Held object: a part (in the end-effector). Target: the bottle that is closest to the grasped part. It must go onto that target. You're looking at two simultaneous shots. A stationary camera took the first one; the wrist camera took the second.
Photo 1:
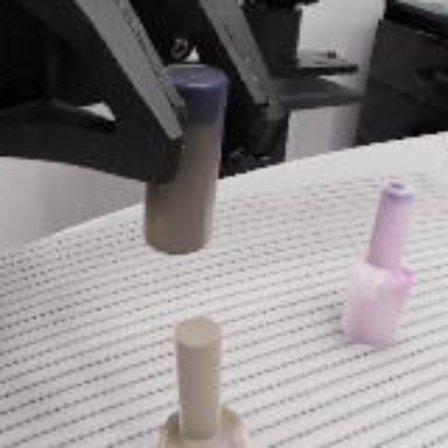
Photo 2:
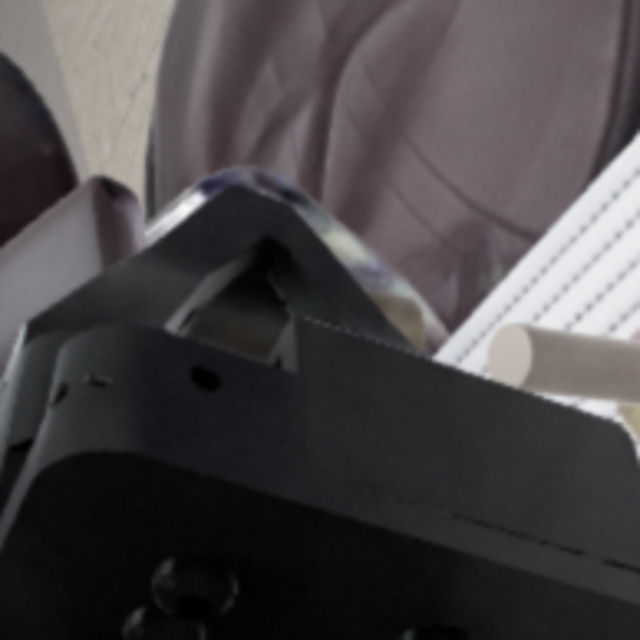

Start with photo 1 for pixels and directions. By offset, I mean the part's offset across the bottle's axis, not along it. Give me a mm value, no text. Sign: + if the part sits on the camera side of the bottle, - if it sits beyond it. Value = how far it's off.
-2
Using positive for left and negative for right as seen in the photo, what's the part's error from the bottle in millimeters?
+5 mm
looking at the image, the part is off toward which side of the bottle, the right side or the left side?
the left side
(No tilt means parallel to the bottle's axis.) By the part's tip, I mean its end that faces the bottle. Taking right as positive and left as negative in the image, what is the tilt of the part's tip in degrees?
-4°
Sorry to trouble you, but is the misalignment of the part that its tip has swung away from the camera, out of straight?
Yes
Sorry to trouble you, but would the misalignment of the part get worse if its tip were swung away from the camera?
Yes
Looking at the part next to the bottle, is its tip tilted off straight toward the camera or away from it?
Its tip is tilted off away from the camera.
